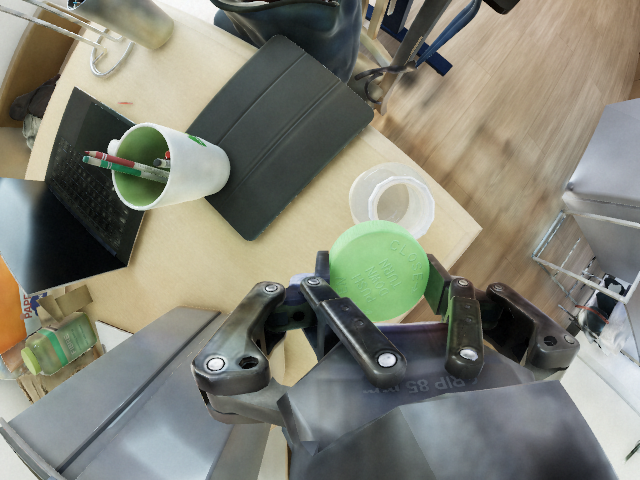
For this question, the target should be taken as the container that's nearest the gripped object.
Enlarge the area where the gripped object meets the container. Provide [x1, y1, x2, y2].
[230, 80, 470, 320]
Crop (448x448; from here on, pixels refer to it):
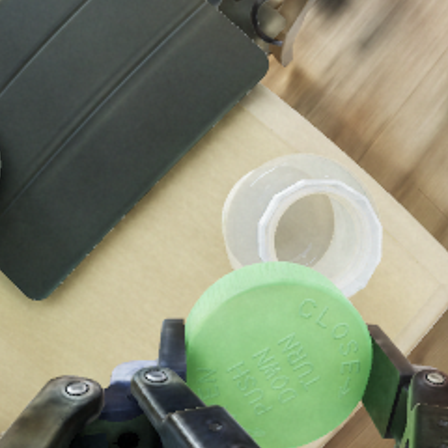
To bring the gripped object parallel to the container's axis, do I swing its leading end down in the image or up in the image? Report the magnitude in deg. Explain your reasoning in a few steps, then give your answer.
Leading end at (270, 347)
10 mm back along its center line: (275, 361)
If it were straight, that would be at (273, 356)
The difference has a component of 4.8 px down in the image
At about 3.05 px/mm, that's 4.8 / 3.05 = 1.6 mm
Its back end leans asin(1.6 / 10) = 9° that way, so its leading end points up in the image
Final answer: 9° down
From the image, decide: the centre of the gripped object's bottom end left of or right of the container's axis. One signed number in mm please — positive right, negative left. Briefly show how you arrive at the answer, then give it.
Leading end at (270, 347), container at (323, 242)
Gap along the axis ≈ 47.7 mm
Pushed straight on, it lands at (258, 313)
Its miss has a component of 61.6 px left
Scale that way ≈ 2.36 px/mm
Offset = 61.6 / 2.36 = 26.1 mm
Final answer: -26.1
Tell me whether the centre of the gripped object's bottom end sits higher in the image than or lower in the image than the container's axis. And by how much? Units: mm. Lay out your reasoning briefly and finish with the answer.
Leading end at (270, 347), container at (323, 242)
Gap along the axis ≈ 47.7 mm
Pushed straight on, it lands at (258, 313)
Its miss has a component of 72.9 px down in the image
Scale that way ≈ 2.38 px/mm
Offset = 72.9 / 2.38 = 30.6 mm
Final answer: 30.6 mm lower
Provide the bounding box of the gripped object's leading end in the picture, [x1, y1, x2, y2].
[181, 261, 355, 421]
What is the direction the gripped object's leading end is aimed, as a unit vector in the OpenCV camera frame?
[0.03, -0.35, 0.93]
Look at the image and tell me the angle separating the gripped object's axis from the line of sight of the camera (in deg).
28
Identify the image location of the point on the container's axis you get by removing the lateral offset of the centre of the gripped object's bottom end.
(353, 256)
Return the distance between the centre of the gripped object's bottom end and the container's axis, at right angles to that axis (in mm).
40.2
